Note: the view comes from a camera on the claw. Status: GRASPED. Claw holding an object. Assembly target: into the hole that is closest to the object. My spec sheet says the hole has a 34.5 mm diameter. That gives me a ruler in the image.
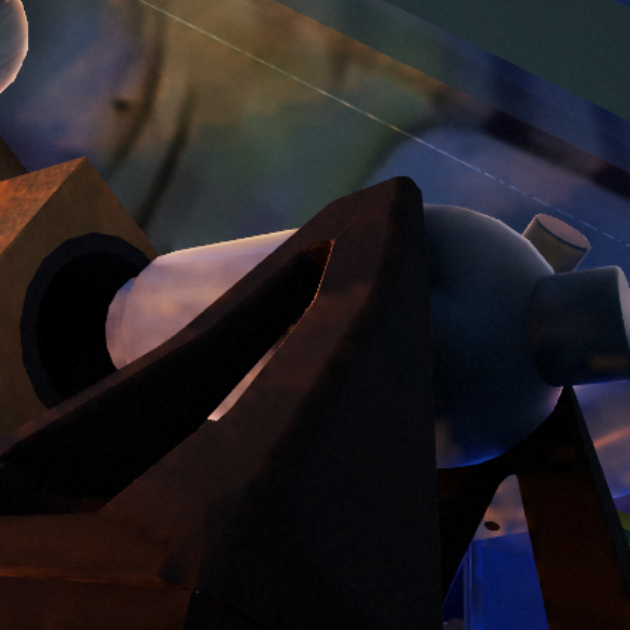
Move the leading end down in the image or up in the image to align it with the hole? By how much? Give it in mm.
0 mm

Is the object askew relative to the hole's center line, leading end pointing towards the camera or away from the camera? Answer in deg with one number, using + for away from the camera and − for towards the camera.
2

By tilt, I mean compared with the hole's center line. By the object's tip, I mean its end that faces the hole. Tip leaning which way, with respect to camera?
Away from the camera.

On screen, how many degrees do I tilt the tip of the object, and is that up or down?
3°, down

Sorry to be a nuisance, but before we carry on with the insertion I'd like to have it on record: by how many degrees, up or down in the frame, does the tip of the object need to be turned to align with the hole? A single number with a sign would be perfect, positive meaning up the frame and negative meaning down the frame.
-3°

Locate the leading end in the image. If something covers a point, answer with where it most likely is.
[149, 329]

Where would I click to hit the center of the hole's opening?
[104, 332]

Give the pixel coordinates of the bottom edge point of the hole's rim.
[109, 416]

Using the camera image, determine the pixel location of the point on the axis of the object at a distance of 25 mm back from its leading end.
[241, 331]

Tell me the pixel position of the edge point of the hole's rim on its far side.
[164, 328]

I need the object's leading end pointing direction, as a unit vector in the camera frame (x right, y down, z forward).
[-0.65, 0.07, 0.76]

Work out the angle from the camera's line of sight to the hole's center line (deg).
40

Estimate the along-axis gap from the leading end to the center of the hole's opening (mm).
14

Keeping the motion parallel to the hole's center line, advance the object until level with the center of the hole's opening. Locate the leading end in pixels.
[103, 333]
